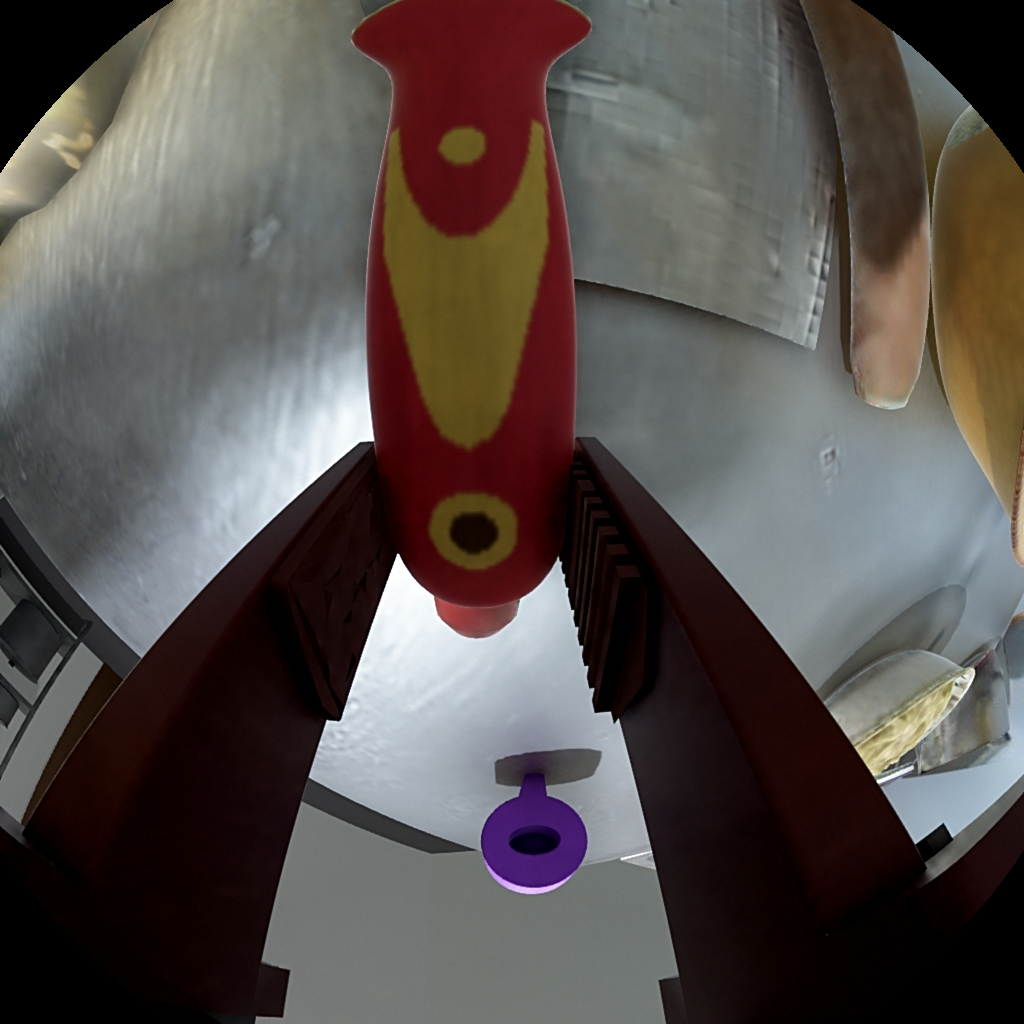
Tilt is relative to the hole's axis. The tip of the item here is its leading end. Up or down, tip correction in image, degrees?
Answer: Up 8°
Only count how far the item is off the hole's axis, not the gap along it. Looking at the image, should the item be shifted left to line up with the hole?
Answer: No
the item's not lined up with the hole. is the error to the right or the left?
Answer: to the left
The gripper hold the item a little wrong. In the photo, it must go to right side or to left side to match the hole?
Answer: Right side
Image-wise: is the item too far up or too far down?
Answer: Too far down
